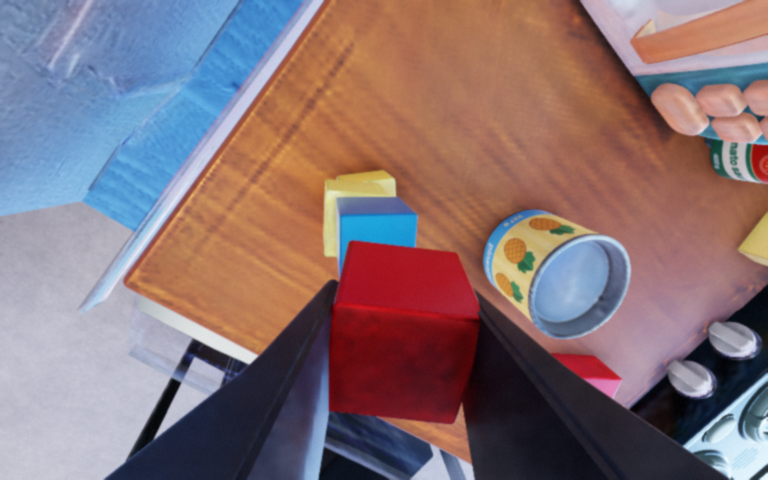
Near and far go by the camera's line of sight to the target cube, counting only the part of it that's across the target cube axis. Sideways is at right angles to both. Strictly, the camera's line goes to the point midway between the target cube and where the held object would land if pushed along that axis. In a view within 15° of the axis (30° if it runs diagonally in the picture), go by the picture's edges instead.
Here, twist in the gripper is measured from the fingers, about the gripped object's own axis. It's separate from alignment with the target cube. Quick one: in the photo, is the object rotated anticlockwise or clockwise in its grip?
It's rotated clockwise in its grip.
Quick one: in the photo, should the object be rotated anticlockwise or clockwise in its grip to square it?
It should be rotated anticlockwise in its grip.
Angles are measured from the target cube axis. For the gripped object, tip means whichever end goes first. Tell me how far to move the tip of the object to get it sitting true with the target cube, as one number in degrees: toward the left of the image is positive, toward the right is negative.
11.8°
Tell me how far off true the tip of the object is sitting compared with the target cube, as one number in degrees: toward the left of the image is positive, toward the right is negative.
-11.8°
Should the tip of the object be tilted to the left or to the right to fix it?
The tip should be tilted to the left.
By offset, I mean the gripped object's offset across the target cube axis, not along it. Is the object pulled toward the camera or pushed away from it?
pulled
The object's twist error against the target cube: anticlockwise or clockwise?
The twist error is clockwise.
